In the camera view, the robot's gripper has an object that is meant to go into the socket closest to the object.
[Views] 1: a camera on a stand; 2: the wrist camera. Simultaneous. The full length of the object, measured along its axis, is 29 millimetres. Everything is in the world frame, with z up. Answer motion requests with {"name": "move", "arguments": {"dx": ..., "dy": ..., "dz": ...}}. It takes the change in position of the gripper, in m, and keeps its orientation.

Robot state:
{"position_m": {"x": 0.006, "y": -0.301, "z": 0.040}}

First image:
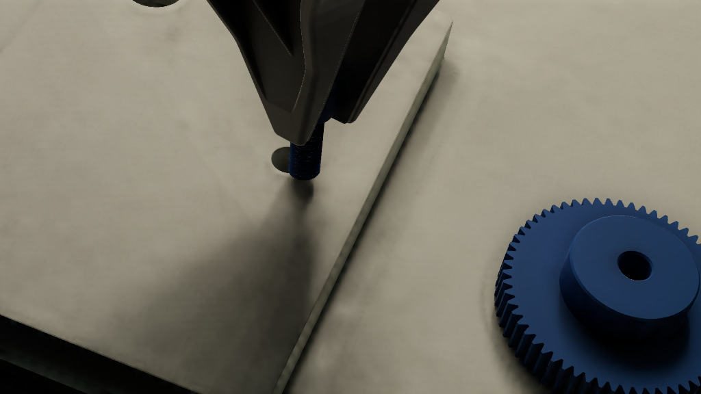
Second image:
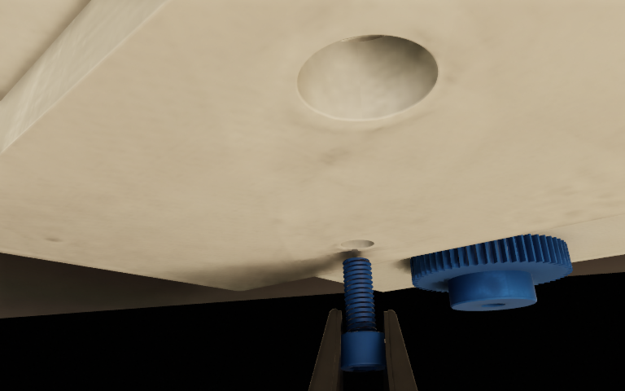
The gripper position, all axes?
{"x": 0.006, "y": -0.301, "z": 0.040}
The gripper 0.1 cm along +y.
{"name": "move", "arguments": {"dx": 0.000, "dy": 0.001, "dz": 0.000}}
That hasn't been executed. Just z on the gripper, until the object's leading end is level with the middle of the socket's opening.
{"name": "move", "arguments": {"dx": 0.000, "dy": 0.000, "dz": -0.003}}
